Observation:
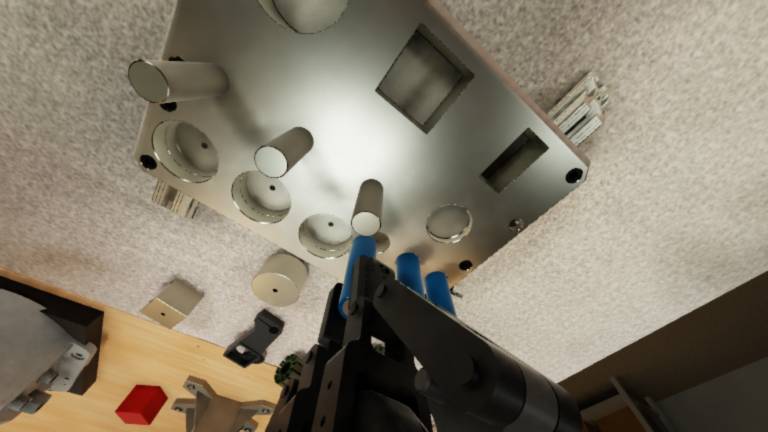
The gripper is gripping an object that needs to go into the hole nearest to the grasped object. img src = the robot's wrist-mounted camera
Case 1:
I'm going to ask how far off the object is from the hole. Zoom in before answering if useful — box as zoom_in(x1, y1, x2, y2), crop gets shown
zoom_in(310, 200, 410, 300)
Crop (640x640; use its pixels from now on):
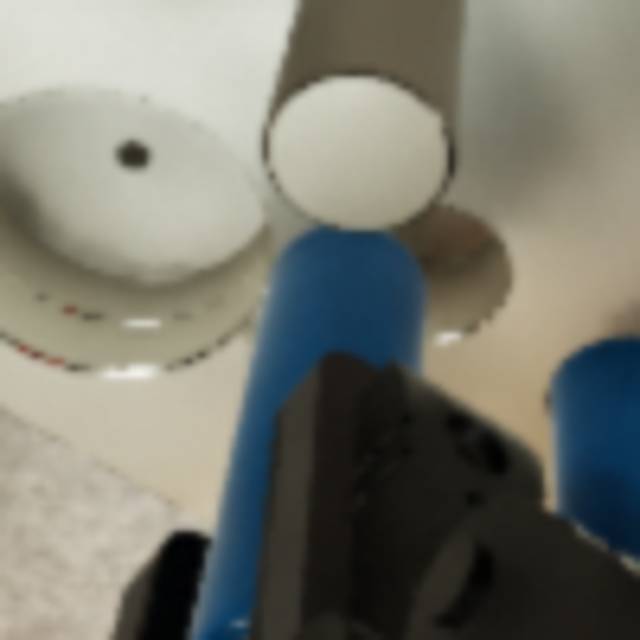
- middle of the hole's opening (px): x=429, y=274
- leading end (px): x=347, y=289
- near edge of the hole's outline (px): x=438, y=207
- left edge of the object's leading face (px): x=268, y=280
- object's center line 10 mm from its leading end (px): x=341, y=335
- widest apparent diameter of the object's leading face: 159 px
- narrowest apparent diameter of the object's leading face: 137 px
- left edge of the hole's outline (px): x=349, y=265
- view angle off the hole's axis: 36°
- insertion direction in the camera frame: [0.03, -0.49, 0.87]
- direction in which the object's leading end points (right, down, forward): [0.00, -0.40, 0.92]
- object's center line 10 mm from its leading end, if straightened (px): x=339, y=343
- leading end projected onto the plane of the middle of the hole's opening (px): x=350, y=273
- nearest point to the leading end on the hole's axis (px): x=428, y=290

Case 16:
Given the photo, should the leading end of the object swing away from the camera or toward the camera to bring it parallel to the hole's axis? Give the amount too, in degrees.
toward, 6°

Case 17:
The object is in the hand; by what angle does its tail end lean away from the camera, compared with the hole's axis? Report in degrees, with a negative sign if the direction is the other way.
-6

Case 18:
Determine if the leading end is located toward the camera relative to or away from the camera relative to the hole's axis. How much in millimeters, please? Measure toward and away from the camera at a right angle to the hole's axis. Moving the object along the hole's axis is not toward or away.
away, 1.2 mm
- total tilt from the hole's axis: 6°
